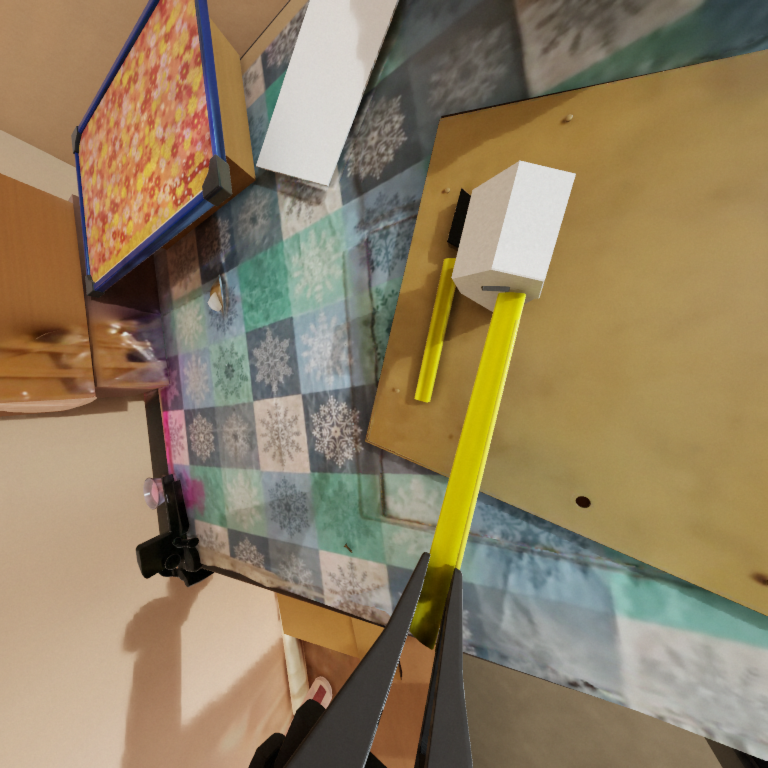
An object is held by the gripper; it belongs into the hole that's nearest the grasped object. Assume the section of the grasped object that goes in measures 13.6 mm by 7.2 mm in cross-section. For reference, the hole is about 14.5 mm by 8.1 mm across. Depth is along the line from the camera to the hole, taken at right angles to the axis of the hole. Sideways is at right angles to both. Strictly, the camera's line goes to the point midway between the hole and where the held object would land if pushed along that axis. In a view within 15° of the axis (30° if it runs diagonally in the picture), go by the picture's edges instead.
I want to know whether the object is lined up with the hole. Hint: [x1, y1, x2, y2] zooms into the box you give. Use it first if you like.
[460, 270, 590, 400]
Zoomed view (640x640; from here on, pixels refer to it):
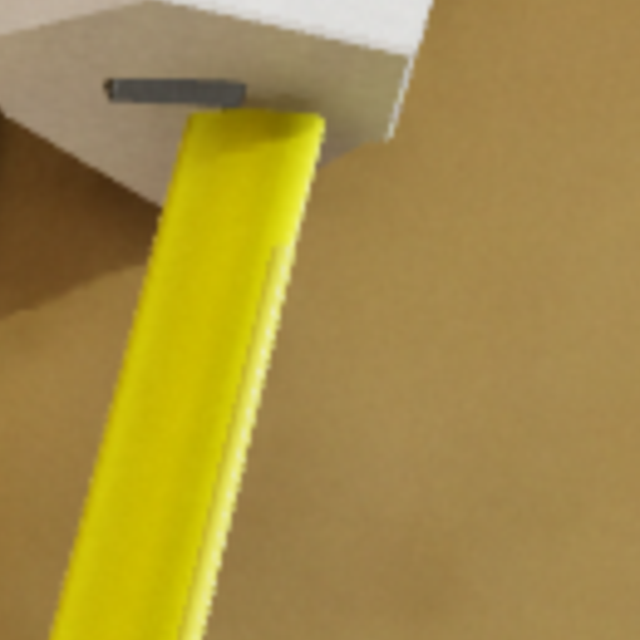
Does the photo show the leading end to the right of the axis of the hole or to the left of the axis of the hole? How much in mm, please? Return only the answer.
8.5 mm right
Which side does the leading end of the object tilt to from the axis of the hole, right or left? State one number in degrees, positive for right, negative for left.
-0.5
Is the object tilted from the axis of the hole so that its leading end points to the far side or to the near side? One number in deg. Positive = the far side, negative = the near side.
9.6
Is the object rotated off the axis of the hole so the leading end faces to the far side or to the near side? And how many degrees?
9.6° to the far side
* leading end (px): [253, 125]
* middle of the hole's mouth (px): [174, 92]
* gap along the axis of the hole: 2.6 mm
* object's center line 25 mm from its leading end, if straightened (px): [189, 357]
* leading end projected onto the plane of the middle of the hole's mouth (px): [260, 100]
